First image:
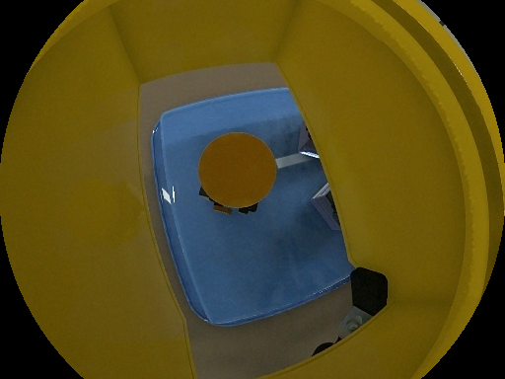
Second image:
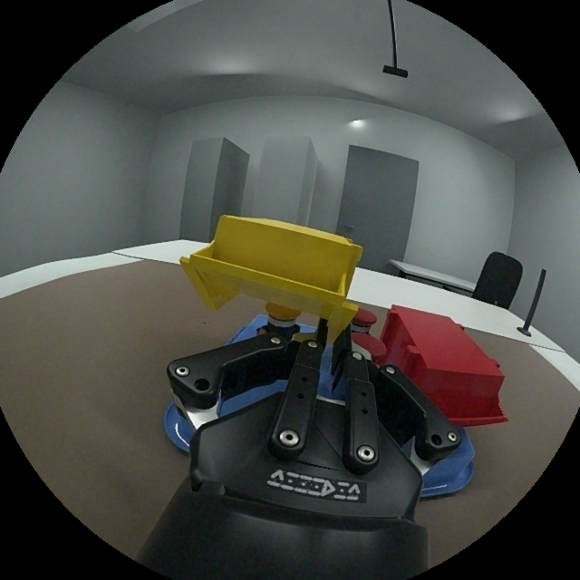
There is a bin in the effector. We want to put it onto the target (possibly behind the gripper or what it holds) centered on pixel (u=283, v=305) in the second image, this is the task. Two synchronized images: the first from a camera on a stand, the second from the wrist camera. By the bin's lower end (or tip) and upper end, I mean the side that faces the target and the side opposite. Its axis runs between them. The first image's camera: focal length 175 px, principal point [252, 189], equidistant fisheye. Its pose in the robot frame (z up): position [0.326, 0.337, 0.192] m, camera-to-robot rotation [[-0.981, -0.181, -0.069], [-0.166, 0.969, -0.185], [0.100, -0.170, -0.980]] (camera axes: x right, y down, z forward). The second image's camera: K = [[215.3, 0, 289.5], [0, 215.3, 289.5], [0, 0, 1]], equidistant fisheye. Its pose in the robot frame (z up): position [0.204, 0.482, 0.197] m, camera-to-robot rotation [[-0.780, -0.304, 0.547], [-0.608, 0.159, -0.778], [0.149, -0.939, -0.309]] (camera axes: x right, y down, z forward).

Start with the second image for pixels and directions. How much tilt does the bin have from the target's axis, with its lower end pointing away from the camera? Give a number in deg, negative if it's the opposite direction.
+1
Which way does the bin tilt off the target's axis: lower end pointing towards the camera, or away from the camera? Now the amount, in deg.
away, 1°
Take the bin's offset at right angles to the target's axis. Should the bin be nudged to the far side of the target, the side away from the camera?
No
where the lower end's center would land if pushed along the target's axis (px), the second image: [284, 303]
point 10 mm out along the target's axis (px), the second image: [285, 296]
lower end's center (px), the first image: [232, 151]
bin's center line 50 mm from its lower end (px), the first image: [248, 63]
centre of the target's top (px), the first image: [237, 166]
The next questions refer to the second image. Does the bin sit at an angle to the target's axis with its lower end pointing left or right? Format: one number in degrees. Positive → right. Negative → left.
-4
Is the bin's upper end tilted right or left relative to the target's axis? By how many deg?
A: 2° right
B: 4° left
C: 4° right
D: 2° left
C
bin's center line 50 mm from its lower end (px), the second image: [295, 253]
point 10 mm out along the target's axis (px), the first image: [237, 159]
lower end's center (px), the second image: [284, 298]
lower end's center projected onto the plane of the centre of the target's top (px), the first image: [232, 155]
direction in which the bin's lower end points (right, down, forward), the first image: [-0.17, 0.18, 0.97]
